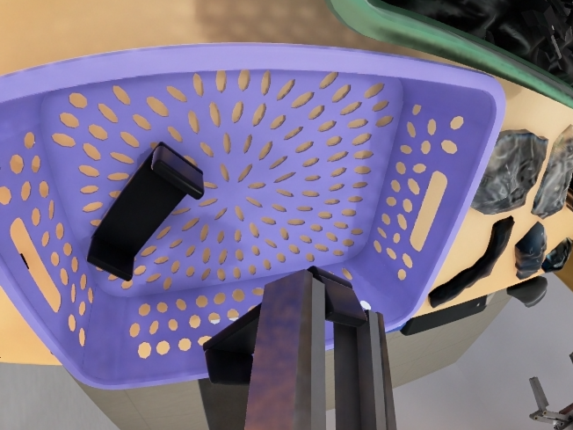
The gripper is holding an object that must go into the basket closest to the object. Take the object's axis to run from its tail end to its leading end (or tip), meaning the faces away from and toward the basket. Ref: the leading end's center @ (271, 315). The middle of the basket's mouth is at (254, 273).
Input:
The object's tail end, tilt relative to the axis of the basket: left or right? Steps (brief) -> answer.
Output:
Leading end at (271, 315)
10 mm back along its center line: (277, 334)
If it were straight, that would be at (277, 333)
The difference has a component of 0.9 px left
At about 2.19 px/mm, that's 0.9 / 2.19 = 0.4 mm
Its tail end leans asin(0.4 / 10) = 2° that way, so its leading end points right
=> left

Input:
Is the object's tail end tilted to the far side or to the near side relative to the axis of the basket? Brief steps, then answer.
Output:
Leading end at (271, 315)
10 mm back along its center line: (277, 334)
If it were straight, that would be at (277, 333)
The difference has a component of 1.5 px to the far side
At about 1.11 px/mm, that's 1.5 / 1.11 = 1.4 mm
Its tail end leans asin(1.4 / 10) = 8° that way, so its leading end points to the near side
=> far side

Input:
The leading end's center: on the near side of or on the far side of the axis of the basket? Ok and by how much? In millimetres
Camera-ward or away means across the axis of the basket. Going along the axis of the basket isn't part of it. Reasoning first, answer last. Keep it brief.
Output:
Leading end at (271, 315), basket at (254, 273)
Gap along the axis ≈ 7.7 mm
Pushed straight in, it lands at (267, 303)
Its miss has a component of 32.2 px to the far side
Scale that way ≈ 1.37 px/mm
Offset = 32.2 / 1.37 = 23.5 mm
=> 23.5 mm to the far side

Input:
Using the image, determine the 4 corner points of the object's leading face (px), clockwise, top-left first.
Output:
(200, 343), (312, 262), (351, 280), (244, 351)

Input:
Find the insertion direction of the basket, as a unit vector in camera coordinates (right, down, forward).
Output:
[-0.39, -0.58, 0.71]

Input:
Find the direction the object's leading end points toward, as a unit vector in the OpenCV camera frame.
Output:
[-0.36, -0.69, 0.63]

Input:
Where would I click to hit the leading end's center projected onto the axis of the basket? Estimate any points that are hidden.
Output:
(258, 286)
